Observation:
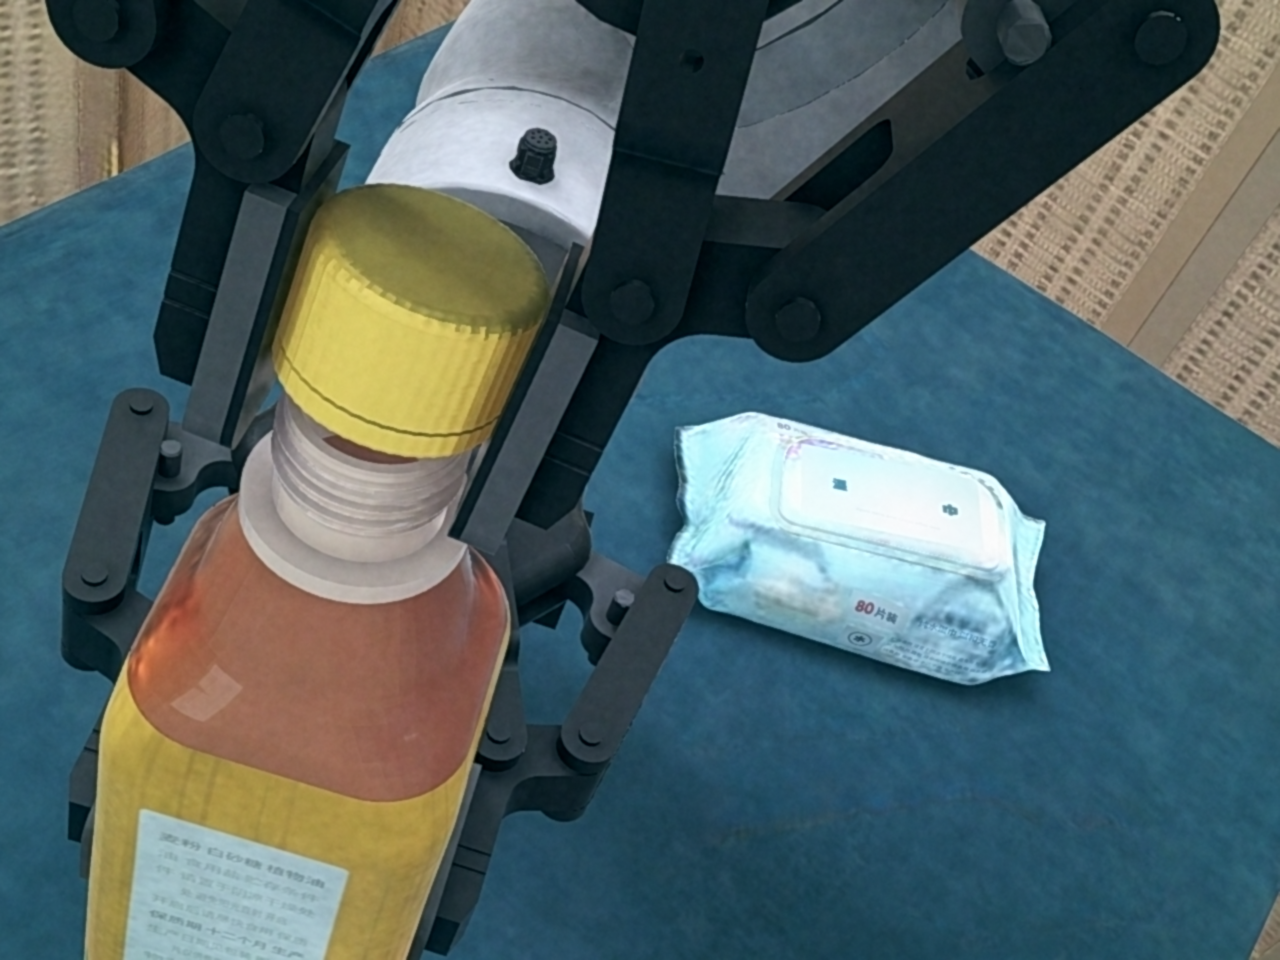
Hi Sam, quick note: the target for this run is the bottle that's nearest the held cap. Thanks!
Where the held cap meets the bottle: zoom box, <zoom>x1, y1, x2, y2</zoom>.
<zoom>180, 190, 630, 640</zoom>
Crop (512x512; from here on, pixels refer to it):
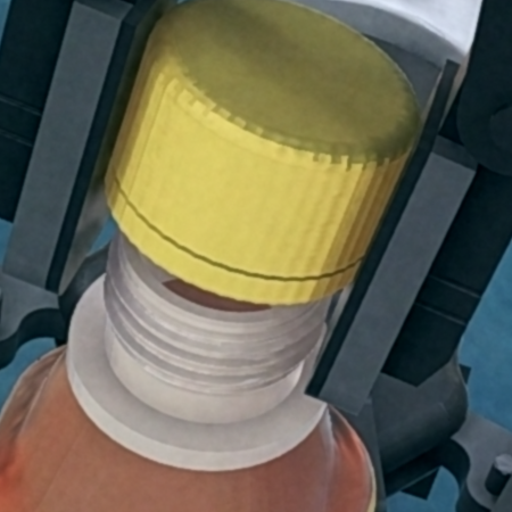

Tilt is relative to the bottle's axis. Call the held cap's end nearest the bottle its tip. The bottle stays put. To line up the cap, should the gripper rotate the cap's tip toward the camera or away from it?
Rotate the tip 8° away from the camera.

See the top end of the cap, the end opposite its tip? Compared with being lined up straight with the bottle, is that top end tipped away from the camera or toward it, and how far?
Away from the camera, 8 degrees.

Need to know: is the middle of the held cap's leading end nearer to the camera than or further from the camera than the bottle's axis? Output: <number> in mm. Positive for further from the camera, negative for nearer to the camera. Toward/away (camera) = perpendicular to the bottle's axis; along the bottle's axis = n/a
-2

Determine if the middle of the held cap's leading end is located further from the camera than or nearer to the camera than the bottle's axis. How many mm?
nearer, 2 mm

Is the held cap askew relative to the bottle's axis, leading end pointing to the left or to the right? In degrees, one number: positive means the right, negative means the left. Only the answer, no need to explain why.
-6
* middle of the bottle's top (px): [228, 243]
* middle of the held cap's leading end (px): [236, 217]
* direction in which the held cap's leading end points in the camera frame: [-0.38, 0.72, 0.58]
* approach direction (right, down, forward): [-0.27, 0.65, 0.71]
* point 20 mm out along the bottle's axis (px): [256, 118]
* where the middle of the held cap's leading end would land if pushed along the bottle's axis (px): [228, 254]
